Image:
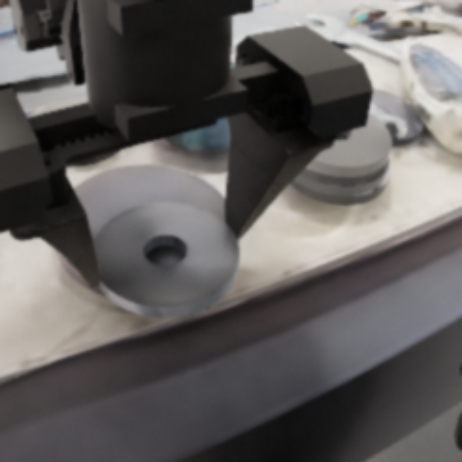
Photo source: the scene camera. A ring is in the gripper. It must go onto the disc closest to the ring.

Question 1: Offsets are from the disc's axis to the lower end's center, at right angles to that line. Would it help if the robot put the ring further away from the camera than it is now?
Yes

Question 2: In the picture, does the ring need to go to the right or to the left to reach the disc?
It needs to go to the left.

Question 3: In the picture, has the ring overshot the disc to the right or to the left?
It has overshot to the right.

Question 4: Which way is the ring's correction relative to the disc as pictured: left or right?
Left
